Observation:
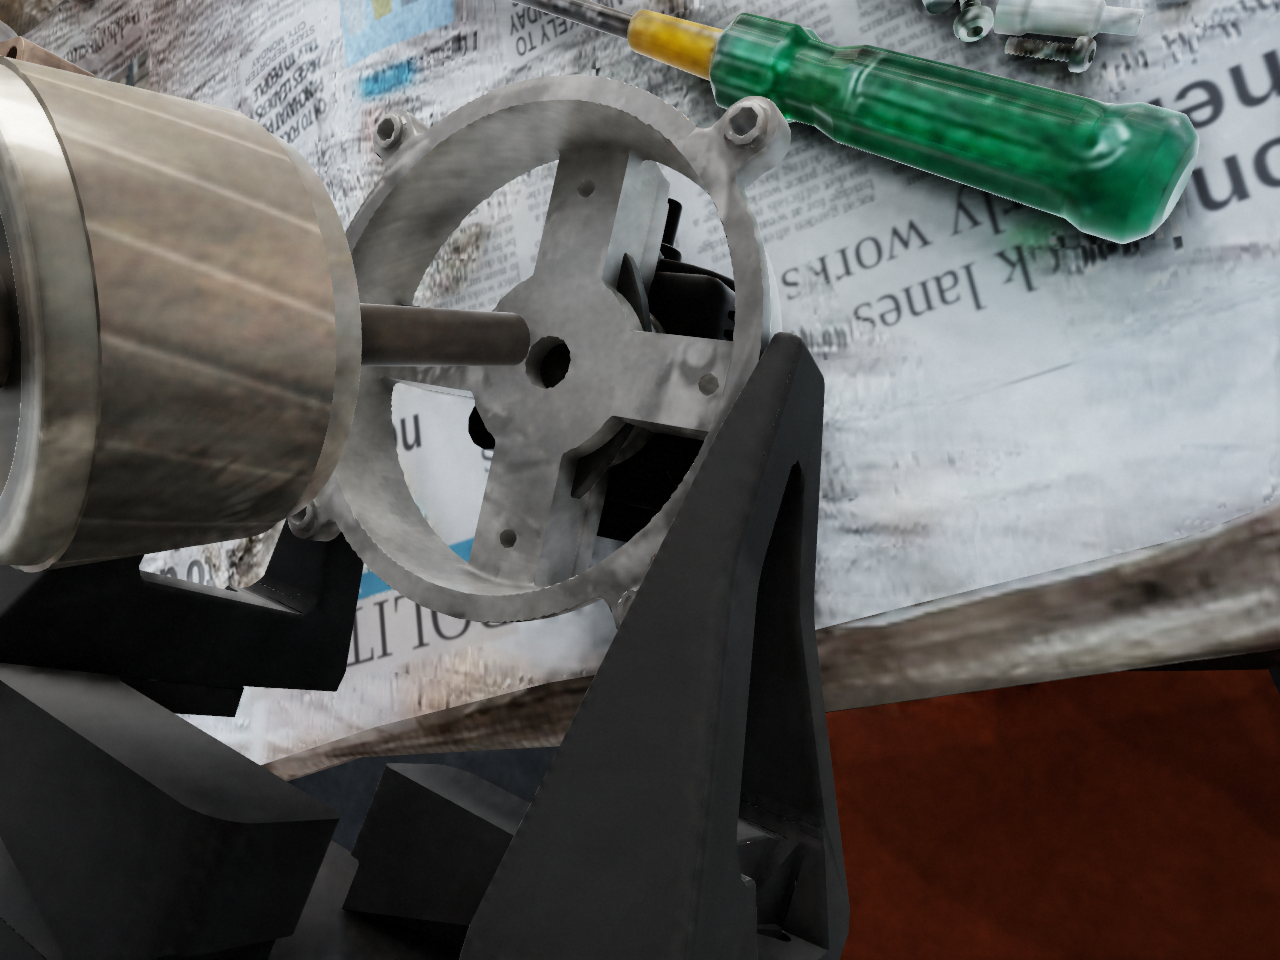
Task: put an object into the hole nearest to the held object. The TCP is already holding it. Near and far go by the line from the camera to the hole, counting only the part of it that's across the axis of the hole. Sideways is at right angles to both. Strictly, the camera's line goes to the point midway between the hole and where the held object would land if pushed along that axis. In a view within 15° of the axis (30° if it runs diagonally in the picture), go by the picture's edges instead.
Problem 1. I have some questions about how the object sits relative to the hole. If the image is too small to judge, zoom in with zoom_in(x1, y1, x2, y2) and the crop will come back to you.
zoom_in(340, 200, 610, 470)
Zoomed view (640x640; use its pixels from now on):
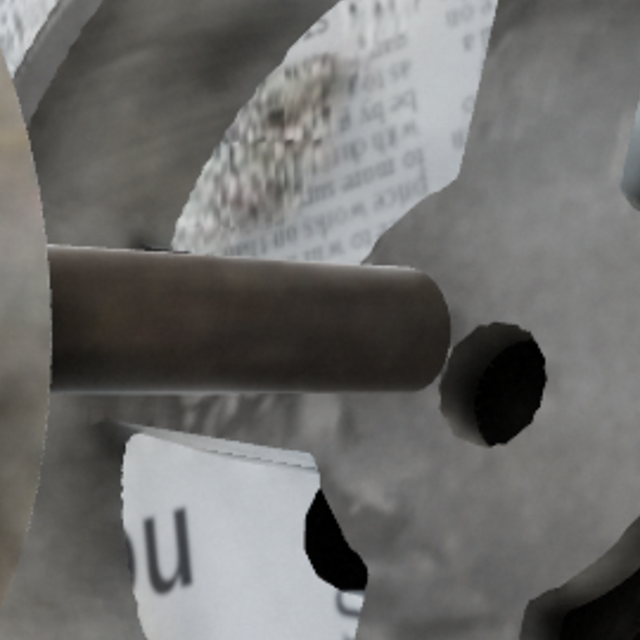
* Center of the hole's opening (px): [491, 384]
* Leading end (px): [406, 330]
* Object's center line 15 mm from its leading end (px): [215, 325]
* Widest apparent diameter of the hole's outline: 125 px
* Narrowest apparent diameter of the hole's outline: 100 px
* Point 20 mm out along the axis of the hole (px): [297, 299]
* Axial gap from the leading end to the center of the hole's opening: 8 mm
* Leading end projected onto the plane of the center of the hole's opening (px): [477, 362]

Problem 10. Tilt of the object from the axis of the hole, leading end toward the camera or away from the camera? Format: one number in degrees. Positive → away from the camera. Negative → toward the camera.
-4

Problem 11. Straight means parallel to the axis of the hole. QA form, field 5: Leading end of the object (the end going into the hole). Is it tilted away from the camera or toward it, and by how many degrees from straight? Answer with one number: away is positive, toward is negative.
-4°

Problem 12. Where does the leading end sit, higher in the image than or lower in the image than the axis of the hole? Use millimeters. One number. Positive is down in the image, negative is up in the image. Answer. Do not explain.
-1

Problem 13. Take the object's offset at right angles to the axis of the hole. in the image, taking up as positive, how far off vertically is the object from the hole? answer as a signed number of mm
+1 mm

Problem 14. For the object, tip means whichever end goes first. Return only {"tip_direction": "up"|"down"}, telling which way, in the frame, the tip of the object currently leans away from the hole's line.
{"tip_direction": "up"}

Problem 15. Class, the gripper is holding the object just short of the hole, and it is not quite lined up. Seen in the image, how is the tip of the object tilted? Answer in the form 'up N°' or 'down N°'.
up 16°

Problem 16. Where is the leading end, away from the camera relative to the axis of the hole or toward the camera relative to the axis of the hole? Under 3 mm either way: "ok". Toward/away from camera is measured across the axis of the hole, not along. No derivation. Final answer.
ok

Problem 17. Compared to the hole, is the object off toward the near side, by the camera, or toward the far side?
Toward the far side, 2 mm.
